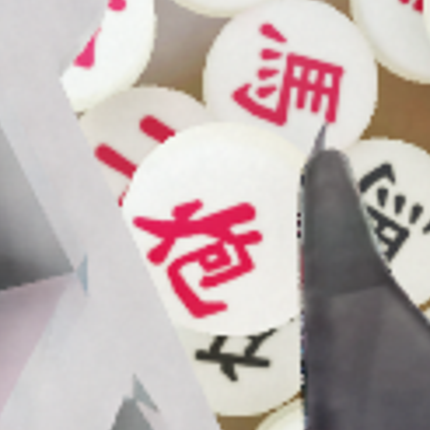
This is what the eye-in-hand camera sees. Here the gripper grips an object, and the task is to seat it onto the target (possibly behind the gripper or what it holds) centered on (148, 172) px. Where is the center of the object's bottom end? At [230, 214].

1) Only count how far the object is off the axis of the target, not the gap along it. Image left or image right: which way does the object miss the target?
Image right
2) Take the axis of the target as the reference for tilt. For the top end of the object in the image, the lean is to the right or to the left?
left
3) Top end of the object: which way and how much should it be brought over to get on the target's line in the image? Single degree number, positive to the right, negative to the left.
9°
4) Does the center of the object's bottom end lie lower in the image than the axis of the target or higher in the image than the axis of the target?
Lower
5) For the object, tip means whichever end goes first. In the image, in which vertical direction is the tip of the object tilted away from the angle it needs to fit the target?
Up
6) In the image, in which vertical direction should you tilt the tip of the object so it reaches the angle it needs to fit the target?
Down
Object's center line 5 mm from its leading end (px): [226, 231]
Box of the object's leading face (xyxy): [129, 119, 334, 305]
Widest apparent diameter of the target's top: 171 px
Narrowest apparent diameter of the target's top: 168 px
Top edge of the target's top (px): [148, 86]
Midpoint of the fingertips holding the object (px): [218, 218]
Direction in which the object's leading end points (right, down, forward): [0.17, -0.35, 0.92]
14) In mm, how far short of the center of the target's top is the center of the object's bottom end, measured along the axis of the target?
Can't tell exactly from nearly end-on: about 23 to 44 mm. A look from the side would help.
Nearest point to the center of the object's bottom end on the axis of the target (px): [150, 163]
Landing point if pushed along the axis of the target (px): [216, 215]
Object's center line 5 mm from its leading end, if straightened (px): [233, 214]
